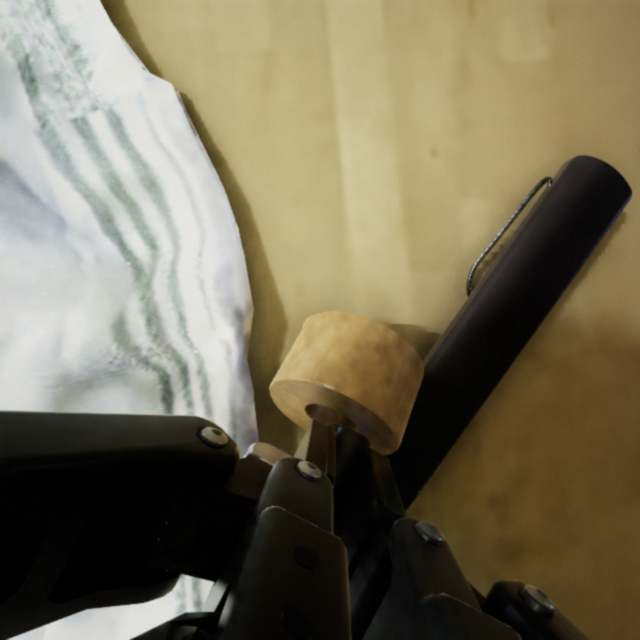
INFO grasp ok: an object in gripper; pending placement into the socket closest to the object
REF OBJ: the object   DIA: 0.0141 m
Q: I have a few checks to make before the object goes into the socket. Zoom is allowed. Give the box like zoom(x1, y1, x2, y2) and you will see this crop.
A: zoom(270, 350, 430, 510)
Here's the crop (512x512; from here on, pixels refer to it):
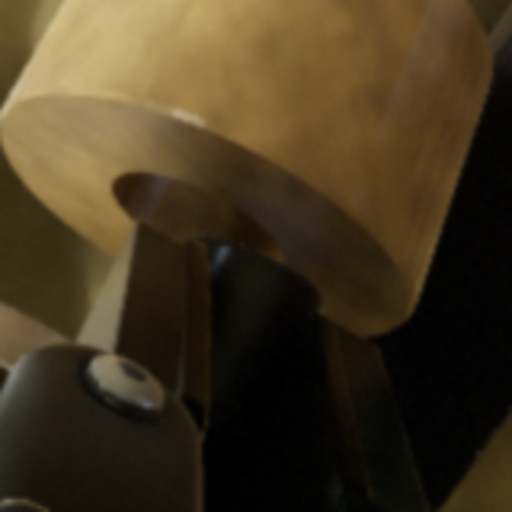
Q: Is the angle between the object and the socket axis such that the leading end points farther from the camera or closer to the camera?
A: closer
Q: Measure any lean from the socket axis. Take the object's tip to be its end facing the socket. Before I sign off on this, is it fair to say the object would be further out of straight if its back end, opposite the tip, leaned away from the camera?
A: Yes
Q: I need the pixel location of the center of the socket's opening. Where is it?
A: (195, 224)
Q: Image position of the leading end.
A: (257, 262)
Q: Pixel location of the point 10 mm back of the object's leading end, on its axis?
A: (215, 363)
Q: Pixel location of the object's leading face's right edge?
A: (328, 295)
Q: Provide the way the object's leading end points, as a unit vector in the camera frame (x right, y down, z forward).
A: [0.41, -0.80, 0.43]
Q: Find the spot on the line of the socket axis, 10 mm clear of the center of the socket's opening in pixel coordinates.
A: (153, 318)
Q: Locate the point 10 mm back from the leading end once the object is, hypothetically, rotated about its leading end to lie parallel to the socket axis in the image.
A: (216, 361)
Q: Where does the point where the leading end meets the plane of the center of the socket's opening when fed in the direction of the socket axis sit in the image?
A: (265, 244)
